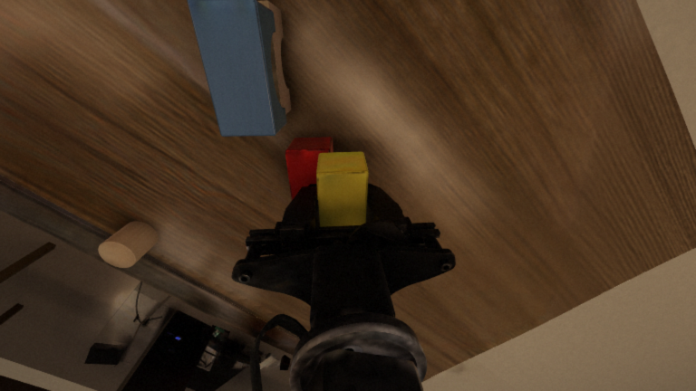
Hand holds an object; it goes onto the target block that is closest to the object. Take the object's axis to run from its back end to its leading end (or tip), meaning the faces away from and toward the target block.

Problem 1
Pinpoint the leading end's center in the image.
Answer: (341, 191)
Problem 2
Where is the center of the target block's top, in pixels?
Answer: (311, 190)
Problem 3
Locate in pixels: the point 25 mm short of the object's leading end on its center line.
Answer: (342, 212)
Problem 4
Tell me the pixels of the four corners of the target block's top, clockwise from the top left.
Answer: (283, 149), (330, 148), (334, 225), (294, 225)
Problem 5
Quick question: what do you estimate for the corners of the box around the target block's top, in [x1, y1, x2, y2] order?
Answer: [283, 148, 334, 225]
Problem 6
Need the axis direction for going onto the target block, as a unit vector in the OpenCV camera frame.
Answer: [0.00, -0.47, 0.88]
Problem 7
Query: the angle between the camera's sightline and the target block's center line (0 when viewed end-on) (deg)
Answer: 28 deg
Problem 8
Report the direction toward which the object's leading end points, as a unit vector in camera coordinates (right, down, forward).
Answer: [-0.07, -0.53, 0.84]
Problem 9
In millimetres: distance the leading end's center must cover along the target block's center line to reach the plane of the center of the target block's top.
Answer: 5 mm
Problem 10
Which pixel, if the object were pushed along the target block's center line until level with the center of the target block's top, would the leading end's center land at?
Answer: (341, 188)
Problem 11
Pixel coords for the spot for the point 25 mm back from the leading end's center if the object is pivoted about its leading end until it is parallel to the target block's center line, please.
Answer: (340, 210)
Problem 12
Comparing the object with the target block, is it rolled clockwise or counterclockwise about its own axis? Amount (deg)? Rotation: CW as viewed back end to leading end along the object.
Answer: clockwise, 1 deg
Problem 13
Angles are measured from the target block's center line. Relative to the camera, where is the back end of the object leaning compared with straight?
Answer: Away from the camera
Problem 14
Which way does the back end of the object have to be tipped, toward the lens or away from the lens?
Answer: Toward the lens
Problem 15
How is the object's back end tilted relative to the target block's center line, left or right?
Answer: right
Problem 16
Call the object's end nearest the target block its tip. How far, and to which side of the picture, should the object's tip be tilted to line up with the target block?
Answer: 4° to the right
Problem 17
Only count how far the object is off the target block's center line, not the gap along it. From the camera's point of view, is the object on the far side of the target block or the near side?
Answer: The near side
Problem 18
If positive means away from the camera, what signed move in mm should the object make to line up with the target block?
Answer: +5 mm
